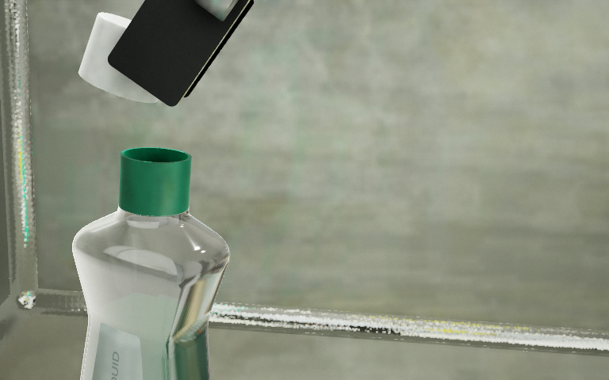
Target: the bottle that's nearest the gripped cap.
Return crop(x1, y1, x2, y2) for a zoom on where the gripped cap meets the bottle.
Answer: crop(0, 0, 270, 270)
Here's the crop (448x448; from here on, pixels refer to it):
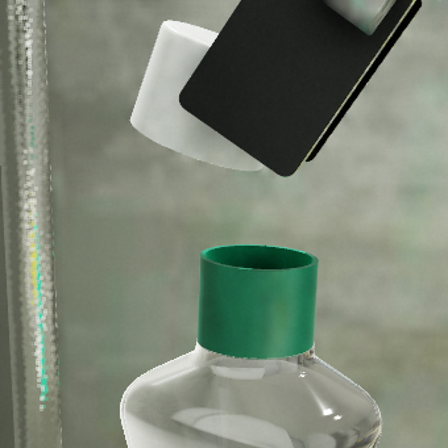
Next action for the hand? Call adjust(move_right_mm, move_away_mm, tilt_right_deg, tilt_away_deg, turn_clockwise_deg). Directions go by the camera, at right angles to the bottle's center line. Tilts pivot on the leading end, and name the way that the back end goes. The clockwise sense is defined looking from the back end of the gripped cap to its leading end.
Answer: adjust(11.1, -8.9, -16, 5, 0)
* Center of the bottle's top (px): (259,256)
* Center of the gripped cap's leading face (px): (197,144)
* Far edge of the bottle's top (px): (258,244)
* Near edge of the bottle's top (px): (261,270)
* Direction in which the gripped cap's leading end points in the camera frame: [-0.39, 0.89, 0.25]
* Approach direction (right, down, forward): [-0.10, 0.96, 0.26]
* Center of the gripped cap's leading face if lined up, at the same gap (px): (264,155)
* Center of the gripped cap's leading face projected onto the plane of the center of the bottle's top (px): (195,242)
